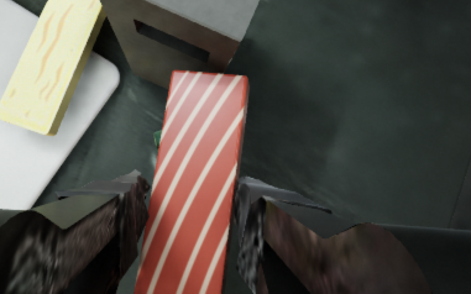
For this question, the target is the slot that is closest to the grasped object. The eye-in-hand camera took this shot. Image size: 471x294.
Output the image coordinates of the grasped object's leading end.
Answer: (211,76)

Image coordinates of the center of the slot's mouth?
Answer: (171,42)

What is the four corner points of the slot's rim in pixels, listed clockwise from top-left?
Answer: (133,18), (210,52), (206,63), (137,32)

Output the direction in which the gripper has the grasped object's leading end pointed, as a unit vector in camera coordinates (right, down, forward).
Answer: [0.15, -0.96, 0.22]

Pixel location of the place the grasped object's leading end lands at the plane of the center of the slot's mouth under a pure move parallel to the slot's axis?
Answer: (215,67)

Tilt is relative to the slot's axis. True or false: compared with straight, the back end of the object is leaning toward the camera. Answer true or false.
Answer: true

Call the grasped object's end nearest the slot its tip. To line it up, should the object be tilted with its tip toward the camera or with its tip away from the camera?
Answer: Tilt it 3° with its tip toward the camera.

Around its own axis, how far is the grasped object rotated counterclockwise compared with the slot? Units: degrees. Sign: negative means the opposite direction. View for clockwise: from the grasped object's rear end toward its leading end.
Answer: 16

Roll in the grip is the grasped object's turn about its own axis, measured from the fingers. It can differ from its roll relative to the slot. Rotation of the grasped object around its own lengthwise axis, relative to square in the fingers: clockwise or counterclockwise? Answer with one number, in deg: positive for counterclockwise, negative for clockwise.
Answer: 14

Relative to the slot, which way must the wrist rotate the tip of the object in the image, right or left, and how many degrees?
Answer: Right, 15 degrees

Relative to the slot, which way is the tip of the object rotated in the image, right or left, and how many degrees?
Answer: Left, 15 degrees

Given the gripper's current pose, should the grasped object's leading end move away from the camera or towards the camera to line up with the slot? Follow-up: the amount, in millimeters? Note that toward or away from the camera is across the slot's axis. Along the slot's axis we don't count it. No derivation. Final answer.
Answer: Towards, 5 mm

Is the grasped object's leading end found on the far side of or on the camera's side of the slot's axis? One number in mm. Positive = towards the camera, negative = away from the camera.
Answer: -5

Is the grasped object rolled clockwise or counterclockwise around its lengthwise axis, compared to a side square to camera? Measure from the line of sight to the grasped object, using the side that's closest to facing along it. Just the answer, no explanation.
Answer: Counterclockwise

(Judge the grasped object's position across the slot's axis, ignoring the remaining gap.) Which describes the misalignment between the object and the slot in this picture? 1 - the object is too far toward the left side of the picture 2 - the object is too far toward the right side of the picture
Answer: 2

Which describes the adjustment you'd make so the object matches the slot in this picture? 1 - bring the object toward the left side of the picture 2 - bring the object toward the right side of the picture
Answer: 1
